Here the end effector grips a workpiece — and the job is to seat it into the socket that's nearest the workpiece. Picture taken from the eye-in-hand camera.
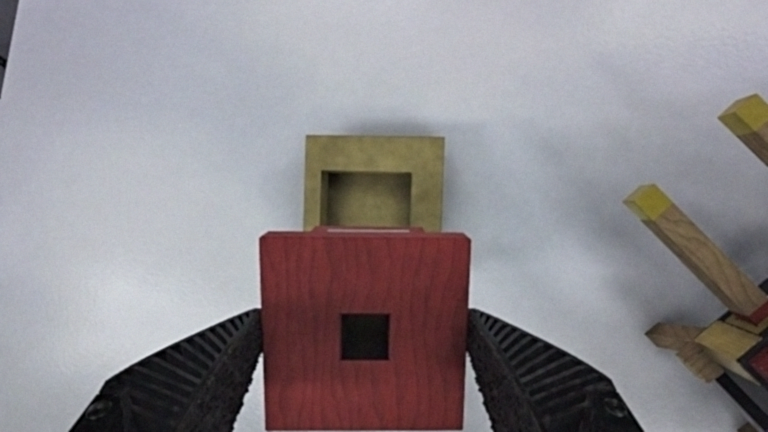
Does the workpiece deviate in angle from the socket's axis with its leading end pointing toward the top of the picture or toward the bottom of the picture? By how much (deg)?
Up, 6.9 degrees
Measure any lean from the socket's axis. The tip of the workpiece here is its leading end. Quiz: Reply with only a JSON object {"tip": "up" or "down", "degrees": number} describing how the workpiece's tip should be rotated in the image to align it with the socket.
{"tip": "down", "degrees": 6.9}
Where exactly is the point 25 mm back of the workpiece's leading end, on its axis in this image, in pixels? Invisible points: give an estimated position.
(367, 295)
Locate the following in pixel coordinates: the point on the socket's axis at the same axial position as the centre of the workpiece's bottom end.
(351, 219)
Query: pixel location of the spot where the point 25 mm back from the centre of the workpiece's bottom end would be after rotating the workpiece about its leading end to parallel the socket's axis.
(360, 288)
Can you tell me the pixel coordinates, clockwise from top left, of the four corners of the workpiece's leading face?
(314, 225), (422, 226), (420, 329), (315, 329)
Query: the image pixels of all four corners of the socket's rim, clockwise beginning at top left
(321, 170), (411, 172), (408, 264), (318, 260)
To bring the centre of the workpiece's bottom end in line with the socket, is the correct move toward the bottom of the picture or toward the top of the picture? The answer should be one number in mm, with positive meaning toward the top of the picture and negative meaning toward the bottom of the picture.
+30.2
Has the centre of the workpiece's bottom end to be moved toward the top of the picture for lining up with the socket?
Yes
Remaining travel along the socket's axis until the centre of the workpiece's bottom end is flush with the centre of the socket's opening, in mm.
Unclear from nearly end-on: about 33 to 59 mm. A look from the side would help.
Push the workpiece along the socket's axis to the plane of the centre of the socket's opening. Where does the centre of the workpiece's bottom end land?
(378, 266)
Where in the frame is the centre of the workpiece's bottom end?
(368, 278)
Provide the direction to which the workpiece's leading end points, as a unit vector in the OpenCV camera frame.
[-0.02, -0.14, 0.99]
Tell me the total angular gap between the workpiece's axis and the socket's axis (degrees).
10.2 degrees
